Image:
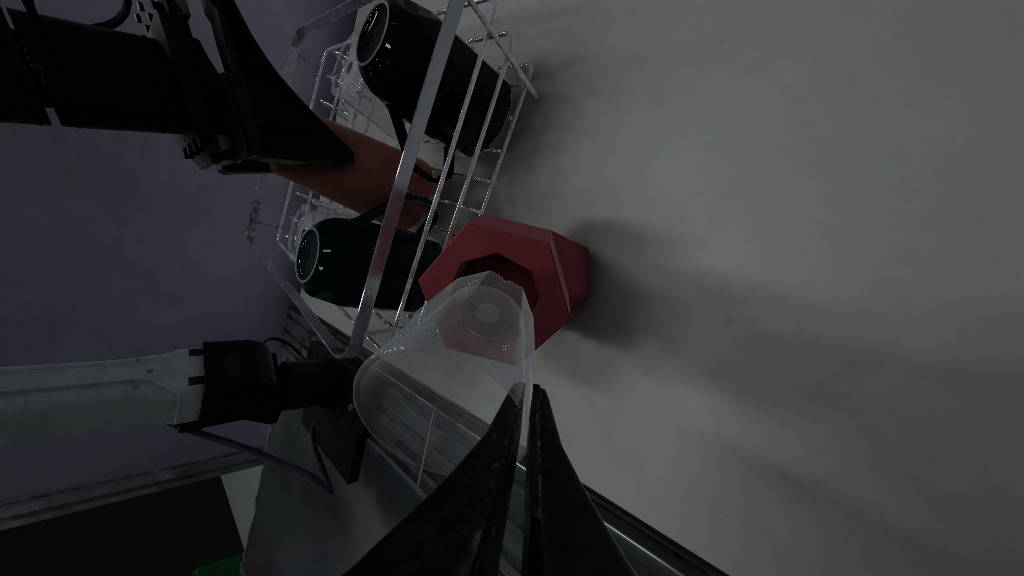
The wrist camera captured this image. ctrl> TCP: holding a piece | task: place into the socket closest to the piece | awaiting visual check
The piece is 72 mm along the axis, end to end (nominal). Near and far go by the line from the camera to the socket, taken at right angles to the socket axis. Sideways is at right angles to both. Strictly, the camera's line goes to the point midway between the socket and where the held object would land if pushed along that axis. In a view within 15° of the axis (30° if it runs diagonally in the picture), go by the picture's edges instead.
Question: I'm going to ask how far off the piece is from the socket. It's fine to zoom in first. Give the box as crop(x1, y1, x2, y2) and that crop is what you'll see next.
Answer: crop(360, 150, 630, 420)
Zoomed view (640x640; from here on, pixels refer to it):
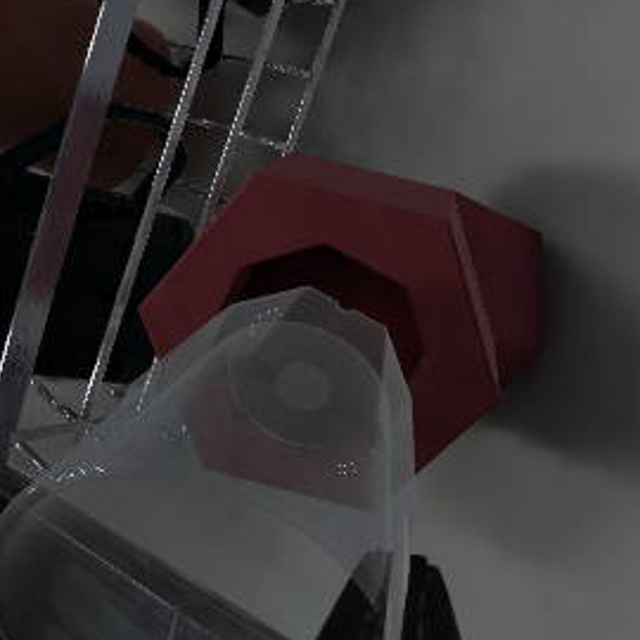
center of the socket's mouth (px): (316, 354)
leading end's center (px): (305, 380)
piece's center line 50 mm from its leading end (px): (235, 536)
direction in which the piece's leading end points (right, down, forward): [0.18, -0.47, 0.86]
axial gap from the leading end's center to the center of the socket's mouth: 15.0 mm
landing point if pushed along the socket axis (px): (317, 356)
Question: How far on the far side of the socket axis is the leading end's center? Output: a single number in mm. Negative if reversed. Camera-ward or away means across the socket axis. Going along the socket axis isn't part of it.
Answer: +0.2
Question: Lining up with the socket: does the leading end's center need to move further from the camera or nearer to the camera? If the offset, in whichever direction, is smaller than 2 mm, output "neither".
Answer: neither
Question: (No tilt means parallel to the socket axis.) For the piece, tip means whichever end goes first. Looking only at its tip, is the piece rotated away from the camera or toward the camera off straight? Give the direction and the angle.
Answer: Toward the camera, 10°
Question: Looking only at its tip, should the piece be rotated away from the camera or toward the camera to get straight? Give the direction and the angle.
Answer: Away from the camera, 10°
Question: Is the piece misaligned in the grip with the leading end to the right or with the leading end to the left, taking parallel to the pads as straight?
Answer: right
